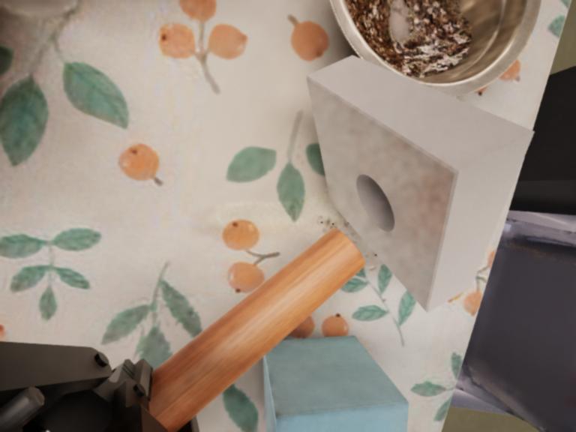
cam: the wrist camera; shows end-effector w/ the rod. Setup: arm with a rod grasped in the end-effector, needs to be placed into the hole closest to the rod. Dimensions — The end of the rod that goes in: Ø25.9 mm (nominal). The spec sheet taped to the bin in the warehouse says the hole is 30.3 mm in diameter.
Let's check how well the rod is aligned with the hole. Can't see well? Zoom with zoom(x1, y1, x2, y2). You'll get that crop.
zoom(170, 120, 450, 400)
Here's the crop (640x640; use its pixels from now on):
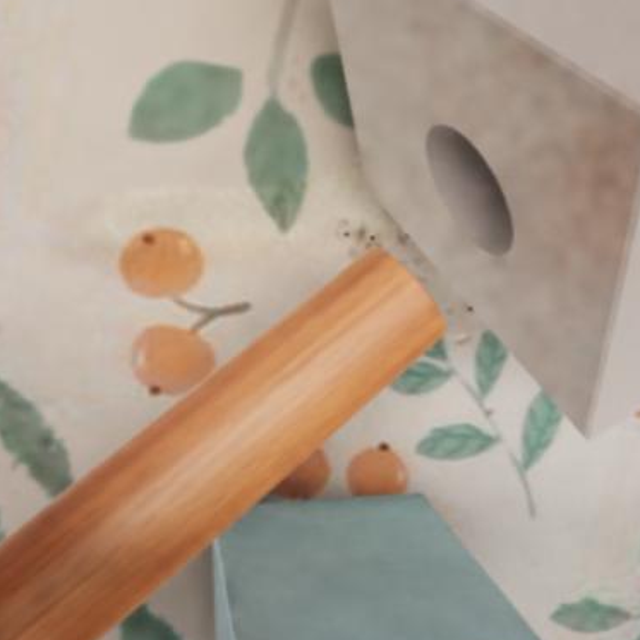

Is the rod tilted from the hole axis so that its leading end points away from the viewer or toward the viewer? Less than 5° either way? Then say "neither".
neither

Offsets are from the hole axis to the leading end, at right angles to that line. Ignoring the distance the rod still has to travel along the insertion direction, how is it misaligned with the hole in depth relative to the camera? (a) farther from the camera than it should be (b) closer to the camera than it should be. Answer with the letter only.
a
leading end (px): x=407, y=290
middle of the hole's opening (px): x=466, y=190
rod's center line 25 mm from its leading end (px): x=322, y=360
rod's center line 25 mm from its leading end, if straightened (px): x=310, y=341
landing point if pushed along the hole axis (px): x=471, y=255
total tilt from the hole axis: 11°
